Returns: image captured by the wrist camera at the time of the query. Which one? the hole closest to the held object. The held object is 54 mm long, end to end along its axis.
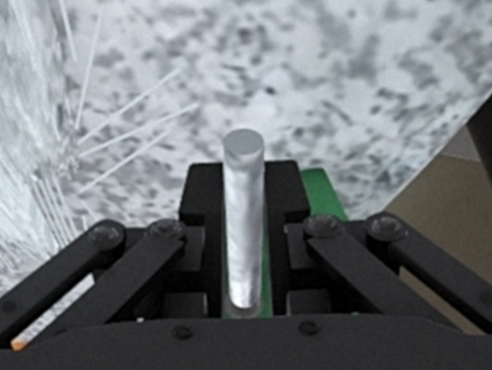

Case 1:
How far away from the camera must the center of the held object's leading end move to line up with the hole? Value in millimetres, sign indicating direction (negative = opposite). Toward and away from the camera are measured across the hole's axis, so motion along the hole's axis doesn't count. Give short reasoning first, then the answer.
Leading end at x=245, y=294, hole at x=243, y=302
Gap along the axis ≈ 9.0 mm
Pushed straight in, it lands at x=245, y=309
Its miss has a component of 6.6 px toward the camera
Scale that way ≈ 3.12 px/mm
Offset = 6.6 / 3.12 = 2.1 mm
=> 2.1

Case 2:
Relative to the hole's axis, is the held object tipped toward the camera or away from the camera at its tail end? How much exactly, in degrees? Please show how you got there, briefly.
Leading end at x=245, y=294
50 mm back along its center line: x=243, y=158
If it were straight, that would be at x=244, y=173
The difference has a component of 15.7 px away from the camera
At about 3.83 px/mm, that's 15.7 / 3.83 = 4.1 mm
Its tail end leans asin(4.1 / 50) = 5° that way, so its leading end points toward the camera
=> Away, 5°

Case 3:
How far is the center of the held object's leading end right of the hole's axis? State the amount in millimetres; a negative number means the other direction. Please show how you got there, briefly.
Leading end at x=245, y=294, hole at x=243, y=302
Gap along the axis ≈ 9.0 mm
Pushed straight in, it lands at x=245, y=309
Its miss has a component of 1.5 px right
Scale that way ≈ 3.59 px/mm
Offset = 1.5 / 3.59 = 0.4 mm
=> 0.4

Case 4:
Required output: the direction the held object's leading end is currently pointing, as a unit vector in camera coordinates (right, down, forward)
[0.02, 0.83, 0.56]

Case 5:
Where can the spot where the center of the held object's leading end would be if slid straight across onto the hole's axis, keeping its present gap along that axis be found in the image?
x=243, y=288
